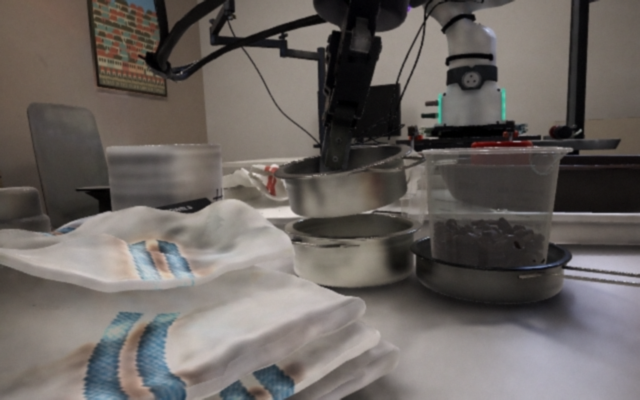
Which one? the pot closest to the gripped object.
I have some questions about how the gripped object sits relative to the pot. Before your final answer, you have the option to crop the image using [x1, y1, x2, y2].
[240, 70, 470, 300]
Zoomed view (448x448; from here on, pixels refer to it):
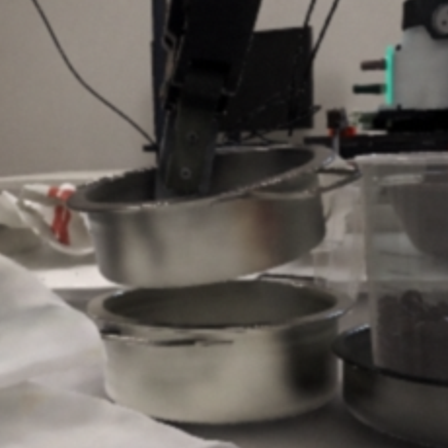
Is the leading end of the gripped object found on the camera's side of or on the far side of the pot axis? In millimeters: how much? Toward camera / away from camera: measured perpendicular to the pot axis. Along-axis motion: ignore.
Unclear from this view: probably between 12.0 mm to the camera's side and 5.0 mm to the far side. I'd look again from closer, or from another side.
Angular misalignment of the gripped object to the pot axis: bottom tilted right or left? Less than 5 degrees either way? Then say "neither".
Right
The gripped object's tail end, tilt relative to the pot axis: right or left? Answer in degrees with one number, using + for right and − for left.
-9
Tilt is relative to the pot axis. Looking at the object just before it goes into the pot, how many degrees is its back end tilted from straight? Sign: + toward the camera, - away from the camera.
+7°
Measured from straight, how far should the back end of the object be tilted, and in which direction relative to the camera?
7°, away from the camera
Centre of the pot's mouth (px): (218, 299)
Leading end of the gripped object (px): (211, 252)
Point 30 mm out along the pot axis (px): (217, 219)
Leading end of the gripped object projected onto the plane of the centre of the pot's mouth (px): (212, 298)
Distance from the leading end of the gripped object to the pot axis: 2.3 mm
